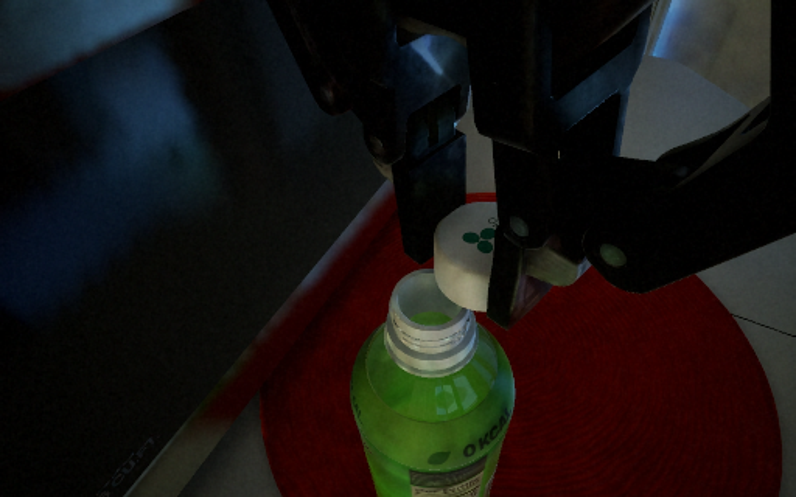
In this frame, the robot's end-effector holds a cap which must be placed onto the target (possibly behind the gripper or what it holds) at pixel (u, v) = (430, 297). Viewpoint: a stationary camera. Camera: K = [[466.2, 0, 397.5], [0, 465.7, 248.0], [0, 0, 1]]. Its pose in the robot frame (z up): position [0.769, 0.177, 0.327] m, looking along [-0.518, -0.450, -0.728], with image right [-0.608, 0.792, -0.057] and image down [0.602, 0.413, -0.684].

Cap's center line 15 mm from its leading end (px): [485, 240]
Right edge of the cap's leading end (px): [532, 275]
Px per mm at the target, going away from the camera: 2.5
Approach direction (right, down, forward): [0.06, 0.68, 0.73]
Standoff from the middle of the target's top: 5.5 mm
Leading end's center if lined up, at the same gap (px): [430, 286]
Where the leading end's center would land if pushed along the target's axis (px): [481, 284]
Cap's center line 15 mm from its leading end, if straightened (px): [486, 239]

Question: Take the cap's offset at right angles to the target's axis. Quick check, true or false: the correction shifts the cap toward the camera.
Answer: True

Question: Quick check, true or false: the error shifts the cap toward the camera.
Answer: False

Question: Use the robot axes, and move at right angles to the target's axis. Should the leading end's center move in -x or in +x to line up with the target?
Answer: +x

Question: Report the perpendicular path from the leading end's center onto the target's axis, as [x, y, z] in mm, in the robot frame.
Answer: [13.8, -10.2, 0.0]

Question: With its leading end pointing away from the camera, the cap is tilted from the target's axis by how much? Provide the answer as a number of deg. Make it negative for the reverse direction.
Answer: 2

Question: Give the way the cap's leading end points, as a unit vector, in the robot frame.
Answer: [-0.04, 0.00, -1.00]

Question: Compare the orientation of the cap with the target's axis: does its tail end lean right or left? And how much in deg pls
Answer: Left, 1°

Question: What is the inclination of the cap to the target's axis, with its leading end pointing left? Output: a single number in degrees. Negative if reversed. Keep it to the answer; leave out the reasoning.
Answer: -1

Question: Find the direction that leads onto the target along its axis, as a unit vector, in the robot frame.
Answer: [0.00, 0.00, -1.00]

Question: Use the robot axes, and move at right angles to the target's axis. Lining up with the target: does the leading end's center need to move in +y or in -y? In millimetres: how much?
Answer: -y, 10.2 mm

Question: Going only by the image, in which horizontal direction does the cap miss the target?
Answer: Rightward
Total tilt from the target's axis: 2°
